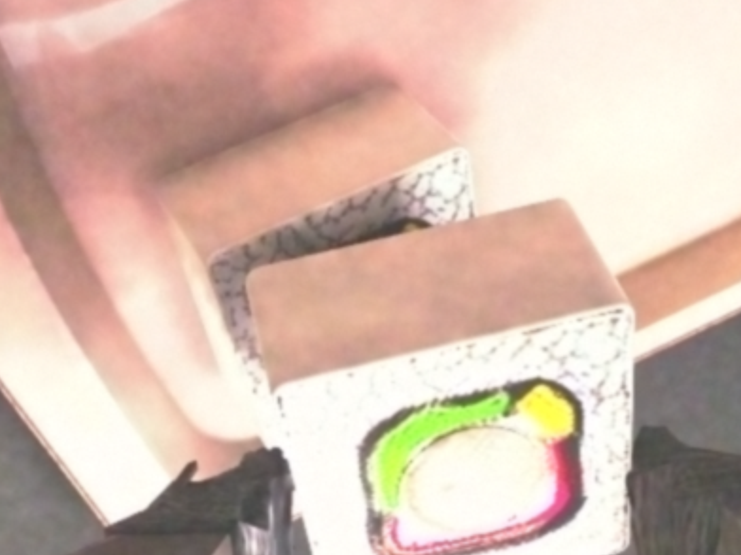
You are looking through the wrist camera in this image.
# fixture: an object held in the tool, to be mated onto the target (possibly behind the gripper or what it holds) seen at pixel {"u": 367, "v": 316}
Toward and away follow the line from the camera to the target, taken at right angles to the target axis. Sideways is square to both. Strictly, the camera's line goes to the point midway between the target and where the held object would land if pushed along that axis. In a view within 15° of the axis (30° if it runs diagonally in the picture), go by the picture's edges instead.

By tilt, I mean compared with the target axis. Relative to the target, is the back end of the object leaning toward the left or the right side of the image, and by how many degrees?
Toward the left side, 12 degrees

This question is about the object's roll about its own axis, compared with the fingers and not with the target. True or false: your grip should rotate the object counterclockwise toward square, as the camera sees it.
False

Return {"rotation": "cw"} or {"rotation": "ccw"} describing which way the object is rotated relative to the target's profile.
{"rotation": "cw"}

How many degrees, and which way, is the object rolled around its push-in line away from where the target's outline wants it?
3° clockwise.

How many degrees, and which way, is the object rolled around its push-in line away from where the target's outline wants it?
3° clockwise.

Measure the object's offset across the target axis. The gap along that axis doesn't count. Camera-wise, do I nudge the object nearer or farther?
farther
